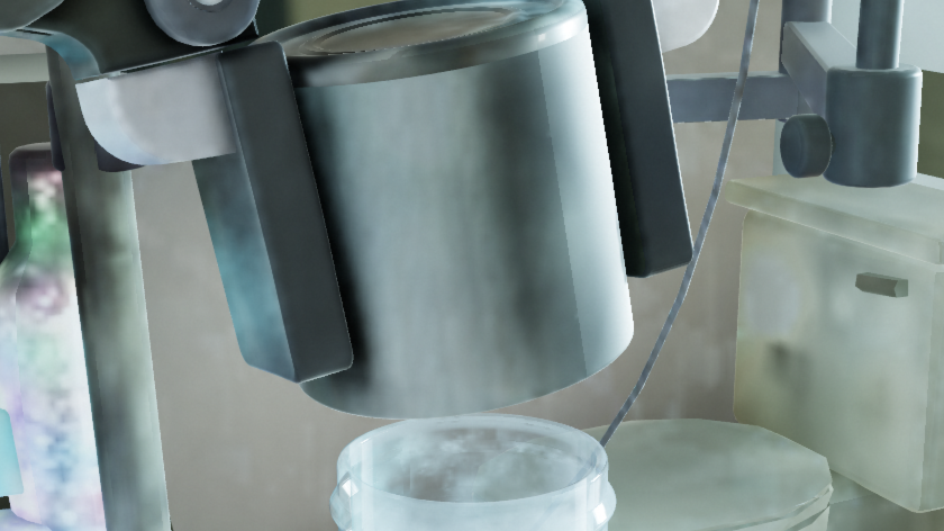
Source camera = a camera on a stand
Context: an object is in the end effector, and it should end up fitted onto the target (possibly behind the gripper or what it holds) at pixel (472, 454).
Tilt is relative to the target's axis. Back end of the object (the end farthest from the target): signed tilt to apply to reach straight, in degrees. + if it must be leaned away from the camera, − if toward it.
4°
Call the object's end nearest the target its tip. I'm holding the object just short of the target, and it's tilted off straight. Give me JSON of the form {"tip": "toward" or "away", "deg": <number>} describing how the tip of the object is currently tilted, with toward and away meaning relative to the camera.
{"tip": "away", "deg": 4}
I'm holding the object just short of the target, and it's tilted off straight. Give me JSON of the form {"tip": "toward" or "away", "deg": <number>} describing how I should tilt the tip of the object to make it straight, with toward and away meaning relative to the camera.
{"tip": "toward", "deg": 4}
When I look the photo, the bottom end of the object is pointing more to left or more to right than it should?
right
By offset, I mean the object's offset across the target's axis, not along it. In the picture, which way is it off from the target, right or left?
left
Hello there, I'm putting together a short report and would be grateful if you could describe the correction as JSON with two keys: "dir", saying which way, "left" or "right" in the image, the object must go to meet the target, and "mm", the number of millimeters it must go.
{"dir": "right", "mm": 0.9}
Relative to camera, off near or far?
Far
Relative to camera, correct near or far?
Near
